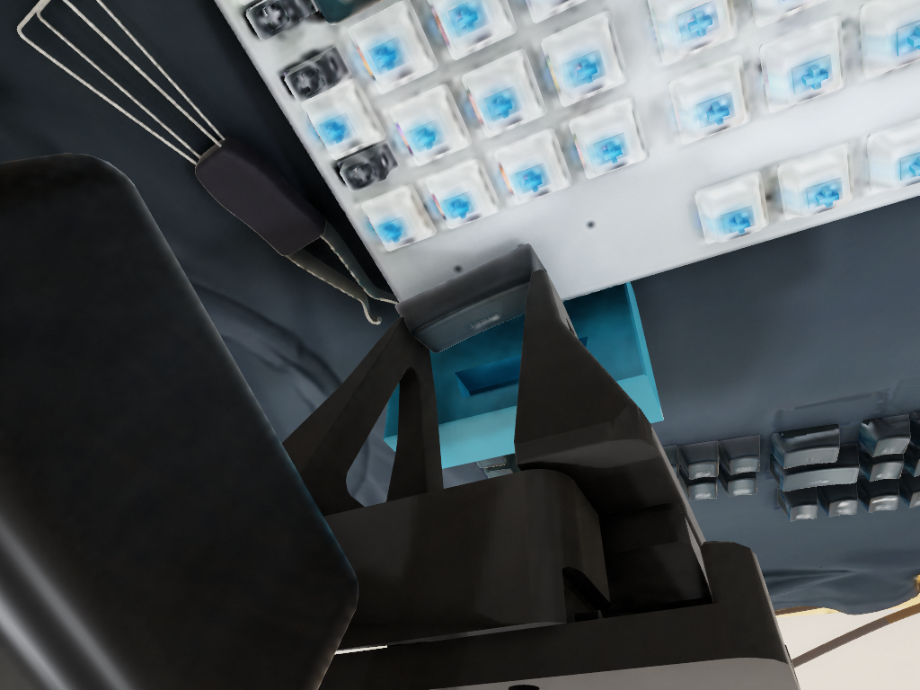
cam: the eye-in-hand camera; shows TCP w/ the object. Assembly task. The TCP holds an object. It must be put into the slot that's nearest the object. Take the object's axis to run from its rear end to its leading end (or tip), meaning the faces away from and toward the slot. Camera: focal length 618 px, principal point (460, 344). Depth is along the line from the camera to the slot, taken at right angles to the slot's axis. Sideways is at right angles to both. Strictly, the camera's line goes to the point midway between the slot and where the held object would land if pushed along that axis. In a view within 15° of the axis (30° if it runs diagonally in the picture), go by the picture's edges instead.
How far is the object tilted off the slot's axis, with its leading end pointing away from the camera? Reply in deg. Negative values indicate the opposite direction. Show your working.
If it were straight, the object would be seen about 48° from end-on
It's seen about 39° from end-on
Its rear end leans 48 - 39 = 9° toward the camera, so its leading end points away from the camera
=> 9

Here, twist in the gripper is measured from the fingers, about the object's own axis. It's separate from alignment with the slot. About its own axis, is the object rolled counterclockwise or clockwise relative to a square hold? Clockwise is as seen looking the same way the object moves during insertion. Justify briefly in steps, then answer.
Across its leading end, its midline runs from (427, 347) to (555, 291)
Square in the fingers, that would run from (426, 340) to (556, 298)
So it's rolled about 7° counterclockwise
=> counterclockwise

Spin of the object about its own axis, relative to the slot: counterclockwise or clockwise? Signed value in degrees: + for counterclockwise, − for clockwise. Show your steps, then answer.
Across its leading end, its midline runs from (427, 347) to (555, 291)
Matched to the slot, that would run from (426, 339) to (557, 298)
So it's rolled about 7° counterclockwise
=> 7

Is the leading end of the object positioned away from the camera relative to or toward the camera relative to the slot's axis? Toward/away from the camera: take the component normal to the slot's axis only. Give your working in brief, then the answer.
Leading end at (489, 320), slot at (519, 368)
Gap along the axis ≈ 18.0 mm
Pushed straight in, it lands at (511, 357)
Its miss has a component of 14.0 px away from the camera
Scale that way ≈ 2.38 px/mm
Offset = 14.0 / 2.38 = 5.9 mm
=> away

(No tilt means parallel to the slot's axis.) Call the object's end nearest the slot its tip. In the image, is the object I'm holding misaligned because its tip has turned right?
Yes

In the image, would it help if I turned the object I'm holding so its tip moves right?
No
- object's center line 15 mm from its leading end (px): (467, 293)
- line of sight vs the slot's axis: 43°
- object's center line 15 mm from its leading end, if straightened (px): (467, 285)
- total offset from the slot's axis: 5.9 mm
